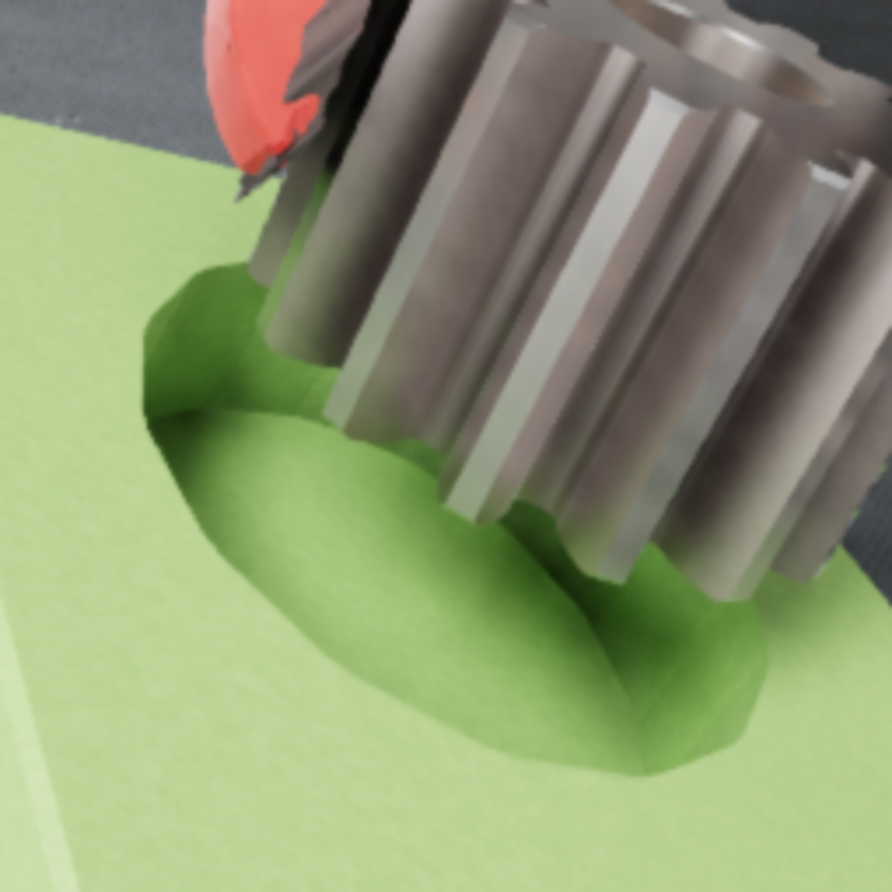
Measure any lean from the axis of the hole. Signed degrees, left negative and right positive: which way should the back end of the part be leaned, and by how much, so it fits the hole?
+6.0°
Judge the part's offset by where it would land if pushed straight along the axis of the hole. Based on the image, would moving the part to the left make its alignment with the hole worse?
No
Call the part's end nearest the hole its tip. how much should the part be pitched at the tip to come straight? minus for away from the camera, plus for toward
-1.7°
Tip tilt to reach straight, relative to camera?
1.7° away from the camera.
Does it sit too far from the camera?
Yes.
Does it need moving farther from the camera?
No.
